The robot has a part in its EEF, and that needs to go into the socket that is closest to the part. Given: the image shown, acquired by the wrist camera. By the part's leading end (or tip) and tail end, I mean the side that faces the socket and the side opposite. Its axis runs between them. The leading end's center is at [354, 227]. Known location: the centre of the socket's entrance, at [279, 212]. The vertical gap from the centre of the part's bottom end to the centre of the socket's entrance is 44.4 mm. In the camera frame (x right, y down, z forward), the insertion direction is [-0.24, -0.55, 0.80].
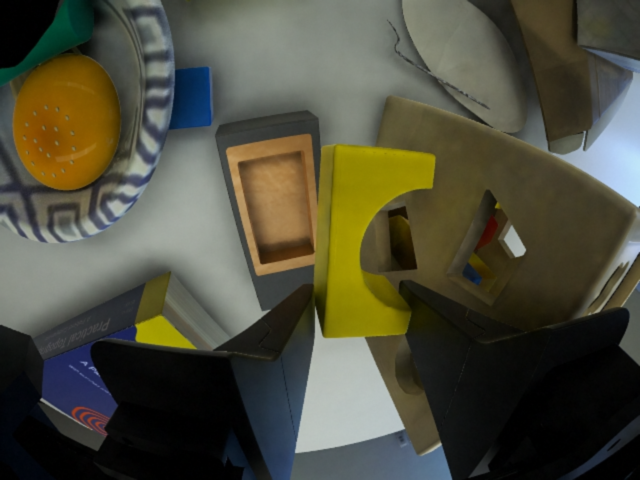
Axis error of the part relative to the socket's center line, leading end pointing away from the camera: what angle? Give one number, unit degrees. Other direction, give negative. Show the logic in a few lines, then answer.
Leading end at [354, 227]
20 mm back along its center line: [368, 244]
If it were straight, that would be at [374, 258]
The difference has a component of 13.9 px toward the camera
At about 2.25 px/mm, that's 13.9 / 2.25 = 6.2 mm
Its tail end leans asin(6.2 / 20) = 18° that way, so its leading end points away from the camera
Final answer: 18

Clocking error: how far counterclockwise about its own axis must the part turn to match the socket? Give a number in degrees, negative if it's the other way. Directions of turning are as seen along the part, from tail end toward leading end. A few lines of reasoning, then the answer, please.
Across its leading end, its midline runs from [316, 226] to [390, 228]
Matched to the socket, that would run from [316, 233] to [391, 222]
So it's rolled about 11° clockwise
Final answer: 11

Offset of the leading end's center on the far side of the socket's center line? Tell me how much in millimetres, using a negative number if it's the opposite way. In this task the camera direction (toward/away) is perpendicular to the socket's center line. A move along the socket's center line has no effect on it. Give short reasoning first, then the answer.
Leading end at [354, 227], socket at [279, 212]
Gap along the axis ≈ 44.4 mm
Pushed straight in, it lands at [325, 182]
Its miss has a component of 9.4 px toward the camera
Scale that way ≈ 1.71 px/mm
Offset = 9.4 / 1.71 = 5.5 mm
Final answer: -5.5

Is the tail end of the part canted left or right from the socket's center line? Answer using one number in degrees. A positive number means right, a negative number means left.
-1
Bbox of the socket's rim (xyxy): [236, 149, 315, 265]
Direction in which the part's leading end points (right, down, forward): [-0.11, -0.31, 0.94]
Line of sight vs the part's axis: 20 degrees
